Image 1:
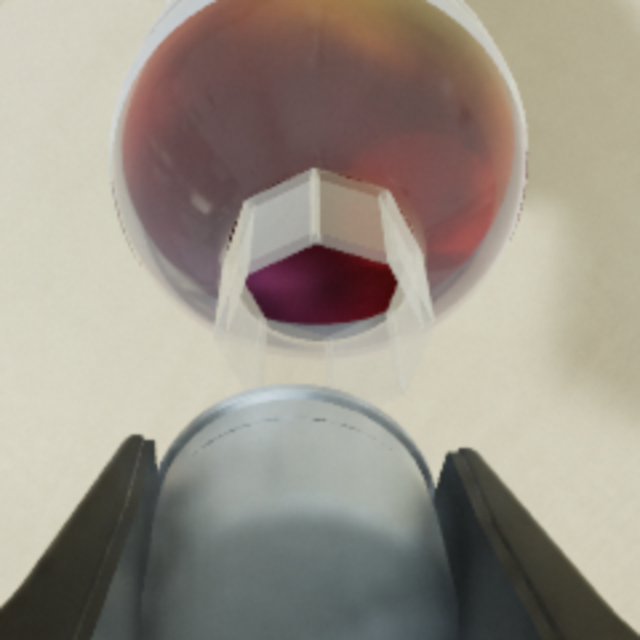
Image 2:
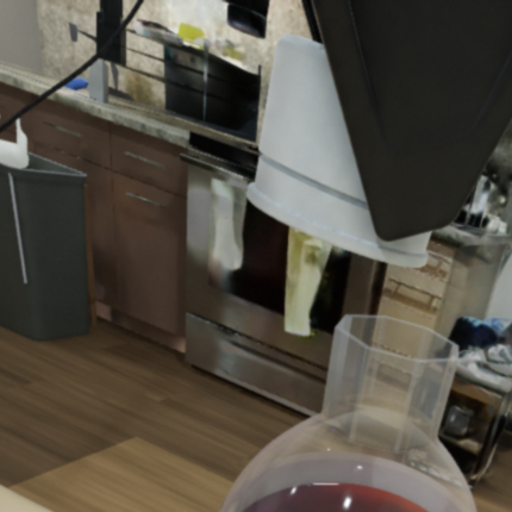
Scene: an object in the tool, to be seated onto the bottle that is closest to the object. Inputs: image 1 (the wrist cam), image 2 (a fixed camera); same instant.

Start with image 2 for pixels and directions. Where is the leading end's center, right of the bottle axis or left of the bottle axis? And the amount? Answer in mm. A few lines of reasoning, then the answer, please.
Leading end at (341, 231), bottle at (401, 336)
Gap along the axis ≈ 16.0 mm
Pushed straight on, it lands at (328, 317)
Its miss has a component of 75.5 px left
Scale that way ≈ 5.21 px/mm
Offset = 75.5 / 5.21 = 14.5 mm
Answer: 14.5 mm left
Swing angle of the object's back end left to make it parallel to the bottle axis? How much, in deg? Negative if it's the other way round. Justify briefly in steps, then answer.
Leading end at (341, 231)
10 mm back along its center line: (356, 172)
If it were straight, that would be at (351, 169)
The difference has a component of 6.1 px right
At about 6.19 px/mm, that's 6.1 / 6.19 = 1.0 mm
Its back end leans asin(1.0 / 10) = 6° that way, so its leading end points left
Answer: +6
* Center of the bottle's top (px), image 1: (322, 331)
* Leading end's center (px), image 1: (293, 512)
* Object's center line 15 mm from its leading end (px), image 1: (295, 590)
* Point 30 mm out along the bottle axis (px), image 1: (327, 480)
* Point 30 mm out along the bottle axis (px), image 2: (439, 171)
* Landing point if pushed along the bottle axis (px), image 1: (294, 433)
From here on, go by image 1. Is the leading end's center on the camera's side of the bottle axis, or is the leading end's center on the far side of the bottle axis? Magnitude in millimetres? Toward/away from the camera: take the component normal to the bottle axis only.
14.1 mm to the far side
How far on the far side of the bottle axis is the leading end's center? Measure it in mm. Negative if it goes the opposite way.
+14.1
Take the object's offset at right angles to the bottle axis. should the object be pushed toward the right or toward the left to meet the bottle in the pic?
toward the right
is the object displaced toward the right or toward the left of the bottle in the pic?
toward the left
